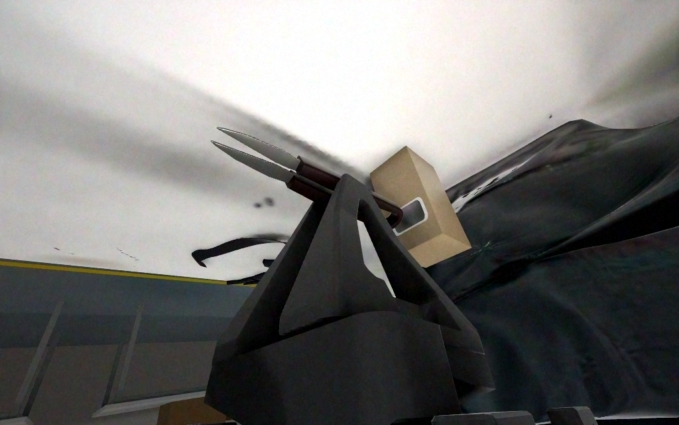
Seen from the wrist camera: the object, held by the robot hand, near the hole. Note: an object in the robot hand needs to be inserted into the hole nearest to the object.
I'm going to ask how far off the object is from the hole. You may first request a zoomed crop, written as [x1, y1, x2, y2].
[360, 170, 460, 270]
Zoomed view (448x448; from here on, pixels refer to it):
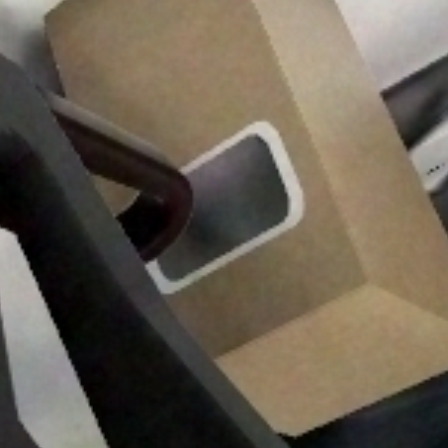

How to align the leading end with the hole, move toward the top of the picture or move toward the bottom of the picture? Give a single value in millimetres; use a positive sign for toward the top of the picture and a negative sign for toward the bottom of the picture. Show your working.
Leading end at (164, 225), hole at (212, 208)
Gap along the axis ≈ 12.4 mm
Pushed straight in, it lands at (216, 248)
Its miss has a component of 34.5 px toward the bottom of the picture
Scale that way ≈ 7.14 px/mm
Offset = 34.5 / 7.14 = 4.8 mm
=> 4.8

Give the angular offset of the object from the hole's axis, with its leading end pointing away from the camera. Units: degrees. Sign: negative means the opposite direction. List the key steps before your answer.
If it were straight, the object would be seen about 39° from end-on
It's seen about 40° from end-on
Its back end leans 40 - 39 = 1° further from the camera, so its leading end points nearer to the camera
=> -1

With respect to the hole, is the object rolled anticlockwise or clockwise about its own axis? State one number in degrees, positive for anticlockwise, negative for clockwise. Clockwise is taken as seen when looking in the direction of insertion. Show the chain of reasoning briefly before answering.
Across its leading end, its midline runs from (143, 250) to (185, 199)
Matched to the hole, that would run from (138, 240) to (191, 209)
So it's rolled about 23° anticlockwise
=> 23

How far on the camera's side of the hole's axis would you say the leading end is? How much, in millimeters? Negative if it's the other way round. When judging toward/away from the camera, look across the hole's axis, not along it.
3.5

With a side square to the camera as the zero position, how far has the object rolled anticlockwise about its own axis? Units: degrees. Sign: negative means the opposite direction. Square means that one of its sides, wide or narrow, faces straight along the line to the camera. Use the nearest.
-17
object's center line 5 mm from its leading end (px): (141, 214)
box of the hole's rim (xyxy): [138, 127, 296, 288]
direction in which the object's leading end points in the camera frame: [0.73, 0.30, 0.62]
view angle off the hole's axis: 37°
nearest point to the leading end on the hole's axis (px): (161, 183)
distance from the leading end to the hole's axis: 6.0 mm
